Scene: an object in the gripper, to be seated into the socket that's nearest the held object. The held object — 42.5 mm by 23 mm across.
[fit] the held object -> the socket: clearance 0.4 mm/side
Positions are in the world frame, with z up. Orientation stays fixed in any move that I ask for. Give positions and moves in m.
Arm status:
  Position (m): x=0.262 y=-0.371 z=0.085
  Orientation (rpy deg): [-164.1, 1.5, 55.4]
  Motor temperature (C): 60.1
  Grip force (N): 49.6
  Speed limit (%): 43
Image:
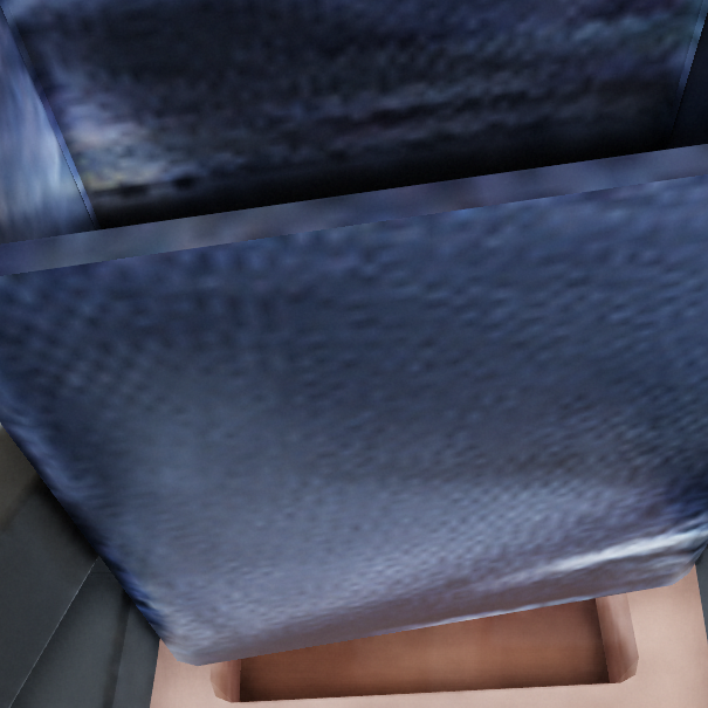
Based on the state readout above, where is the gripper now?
x=0.262 y=-0.371 z=0.085

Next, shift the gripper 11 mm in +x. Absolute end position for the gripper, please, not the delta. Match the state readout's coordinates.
x=0.273 y=-0.371 z=0.085
